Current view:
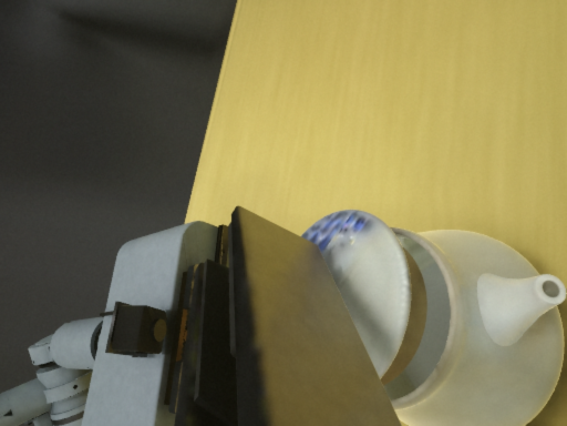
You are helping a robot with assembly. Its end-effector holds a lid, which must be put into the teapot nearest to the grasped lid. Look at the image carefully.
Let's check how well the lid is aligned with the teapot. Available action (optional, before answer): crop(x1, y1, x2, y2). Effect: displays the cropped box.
crop(217, 76, 567, 426)
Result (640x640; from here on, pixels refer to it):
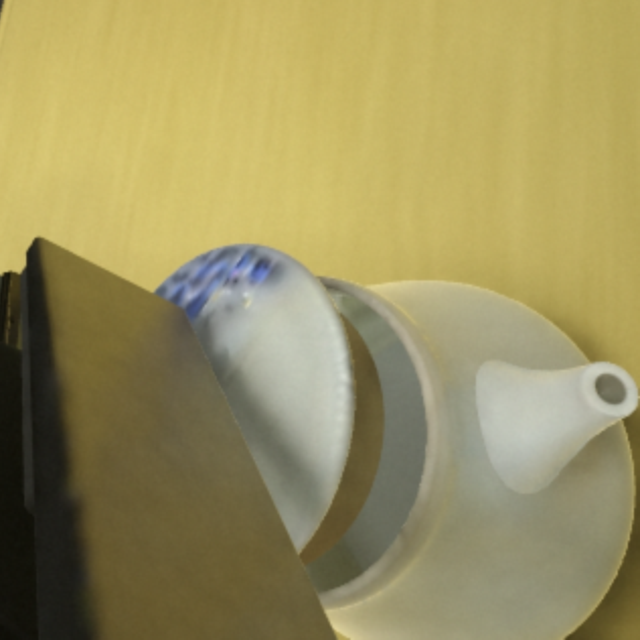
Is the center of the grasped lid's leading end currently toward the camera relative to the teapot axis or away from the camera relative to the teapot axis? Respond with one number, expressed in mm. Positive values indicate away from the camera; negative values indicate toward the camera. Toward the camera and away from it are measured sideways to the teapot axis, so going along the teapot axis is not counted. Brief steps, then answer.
Leading end at (266,426), teapot at (283,430)
Gap along the axis ≈ 3.9 mm
Pushed straight in, it lands at (279,429)
Its miss has a component of 4.2 px away from the camera
Scale that way ≈ 4.15 px/mm
Offset = 4.2 / 4.15 = 1.0 mm
Answer: 1.0
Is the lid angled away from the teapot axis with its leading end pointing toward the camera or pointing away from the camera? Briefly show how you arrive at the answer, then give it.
If it were straight, the lid would be seen about 40° from end-on
It's seen about 44° from end-on
Its rear end leans 44 - 40 = 4° away from the camera, so its leading end points toward the camera
Answer: toward
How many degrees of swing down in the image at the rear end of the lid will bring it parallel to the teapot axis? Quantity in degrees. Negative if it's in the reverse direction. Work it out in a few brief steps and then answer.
Leading end at (266,426)
10 mm back along its center line: (229,416)
If it were straight, that would be at (231,418)
The difference has a component of 2.0 px up in the image
At about 5.54 px/mm, that's 2.0 / 5.54 = 0.4 mm
Its rear end leans asin(0.4 / 10) = 2° that way, so its leading end points down in the image
Answer: 2
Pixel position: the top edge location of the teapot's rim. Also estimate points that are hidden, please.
(310,283)
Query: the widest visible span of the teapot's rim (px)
310 px
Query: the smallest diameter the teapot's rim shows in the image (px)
244 px
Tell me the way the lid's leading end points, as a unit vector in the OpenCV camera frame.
[0.78, 0.32, 0.53]
